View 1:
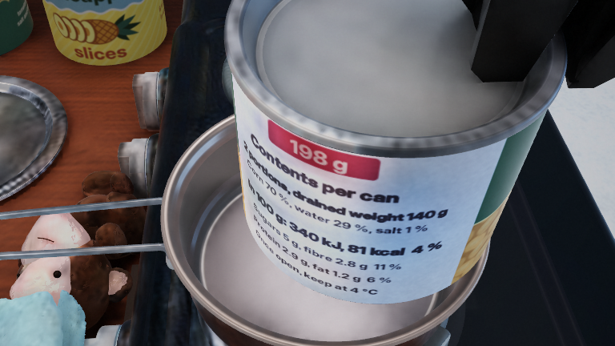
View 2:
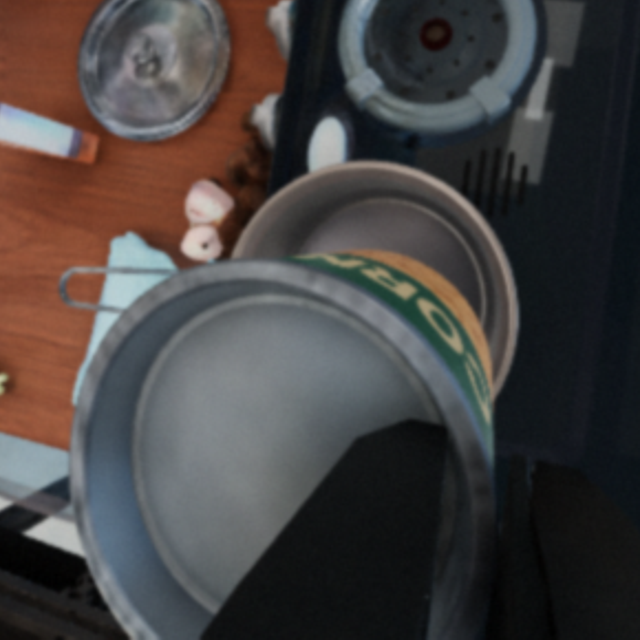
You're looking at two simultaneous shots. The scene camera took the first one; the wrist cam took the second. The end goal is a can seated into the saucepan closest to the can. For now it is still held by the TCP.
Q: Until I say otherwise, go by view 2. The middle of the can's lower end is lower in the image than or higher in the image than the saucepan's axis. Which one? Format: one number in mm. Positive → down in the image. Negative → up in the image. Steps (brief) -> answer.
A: Leading end at (367, 369), saucepan at (360, 313)
Gap along the axis ≈ 17.7 mm
Pushed straight in, it lands at (381, 355)
Its miss has a component of 41.5 px down in the image
Scale that way ≈ 3.18 px/mm
Offset = 41.5 / 3.18 = 13.1 mm
So: 13.1

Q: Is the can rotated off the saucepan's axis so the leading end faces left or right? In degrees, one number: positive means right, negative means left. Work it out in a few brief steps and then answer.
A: Leading end at (367, 369)
50 mm back along its center line: (273, 475)
If it were straight, that would be at (287, 452)
The difference has a component of 13.9 px left
At about 6.12 px/mm, that's 13.9 / 6.12 = 2.3 mm
Its tail end leans asin(2.3 / 50) = 3° that way, so its leading end points right
So: 3

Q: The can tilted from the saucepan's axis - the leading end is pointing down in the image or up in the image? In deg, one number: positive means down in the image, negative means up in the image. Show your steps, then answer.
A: Leading end at (367, 369)
50 mm back along its center line: (273, 475)
If it were straight, that would be at (287, 452)
The difference has a component of 24.9 px down in the image
At about 6.69 px/mm, that's 24.9 / 6.69 = 3.7 mm
Its tail end leans asin(3.7 / 50) = 4° that way, so its leading end points up in the image
So: -4

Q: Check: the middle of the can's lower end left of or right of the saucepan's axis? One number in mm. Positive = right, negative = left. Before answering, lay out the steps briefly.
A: Leading end at (367, 369), saucepan at (360, 313)
Gap along the axis ≈ 17.7 mm
Pushed straight in, it lands at (381, 355)
Its miss has a component of 21.2 px right
Scale that way ≈ 3.07 px/mm
Offset = 21.2 / 3.07 = 6.9 mm
So: 6.9
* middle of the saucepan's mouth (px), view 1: (327, 203)
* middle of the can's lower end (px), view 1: (368, 193)
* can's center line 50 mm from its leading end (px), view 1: (389, 45)
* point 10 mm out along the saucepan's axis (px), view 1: (329, 180)
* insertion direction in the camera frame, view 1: [-0.04, 0.69, 0.72]
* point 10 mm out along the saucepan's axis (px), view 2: (351, 317)
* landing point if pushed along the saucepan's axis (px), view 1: (361, 234)
